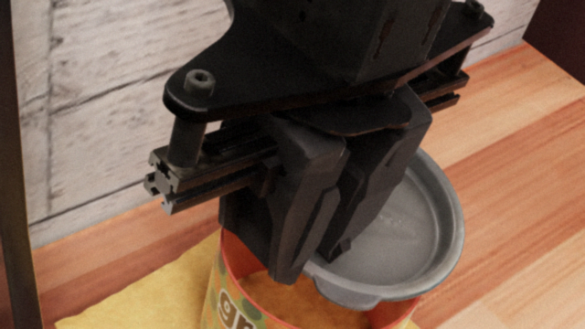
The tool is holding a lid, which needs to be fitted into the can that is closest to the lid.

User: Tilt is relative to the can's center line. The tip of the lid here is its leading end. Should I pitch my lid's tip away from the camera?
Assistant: No.

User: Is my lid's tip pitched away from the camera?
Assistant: Yes.

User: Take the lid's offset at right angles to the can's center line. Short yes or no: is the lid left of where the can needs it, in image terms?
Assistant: No

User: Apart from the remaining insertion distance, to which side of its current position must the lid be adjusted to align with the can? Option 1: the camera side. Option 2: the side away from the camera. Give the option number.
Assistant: 1

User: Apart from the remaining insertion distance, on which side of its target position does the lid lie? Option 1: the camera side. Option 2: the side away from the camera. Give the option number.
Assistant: 2

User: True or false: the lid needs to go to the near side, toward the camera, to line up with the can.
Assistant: True

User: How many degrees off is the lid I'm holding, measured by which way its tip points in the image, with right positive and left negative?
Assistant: -7°

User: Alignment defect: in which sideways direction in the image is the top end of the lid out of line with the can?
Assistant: Right

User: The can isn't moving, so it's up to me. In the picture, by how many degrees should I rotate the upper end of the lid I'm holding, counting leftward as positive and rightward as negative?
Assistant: 7°
